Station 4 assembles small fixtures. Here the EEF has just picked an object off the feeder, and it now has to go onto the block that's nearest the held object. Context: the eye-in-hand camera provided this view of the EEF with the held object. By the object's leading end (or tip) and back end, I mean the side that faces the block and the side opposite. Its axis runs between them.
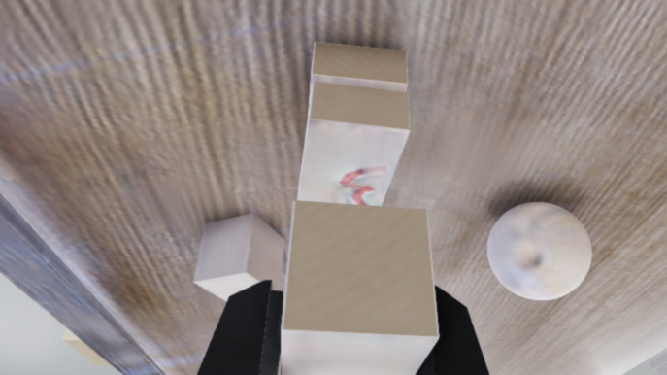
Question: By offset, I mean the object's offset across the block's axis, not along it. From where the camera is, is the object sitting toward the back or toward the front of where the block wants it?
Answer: front
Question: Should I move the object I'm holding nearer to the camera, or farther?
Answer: I should move it farther.
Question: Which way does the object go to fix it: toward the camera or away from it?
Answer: Away from the camera, 15 mm.
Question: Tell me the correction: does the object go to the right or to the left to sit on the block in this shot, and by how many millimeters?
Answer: To the left, 2 millimeters
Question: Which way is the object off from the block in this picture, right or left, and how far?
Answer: Right, 2 mm
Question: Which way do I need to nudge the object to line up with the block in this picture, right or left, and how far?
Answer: Left, 2 mm
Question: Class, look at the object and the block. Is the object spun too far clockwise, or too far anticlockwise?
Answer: anticlockwise
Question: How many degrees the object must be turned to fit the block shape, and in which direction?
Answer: 1.8° clockwise
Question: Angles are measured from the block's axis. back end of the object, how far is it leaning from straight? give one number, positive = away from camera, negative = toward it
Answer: -1.9°
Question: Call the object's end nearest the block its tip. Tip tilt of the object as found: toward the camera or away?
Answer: As found, the tip is tilted 1.9° away from the camera.
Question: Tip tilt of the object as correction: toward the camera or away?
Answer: As correction, the tip should be tilted 1.9° toward the camera.
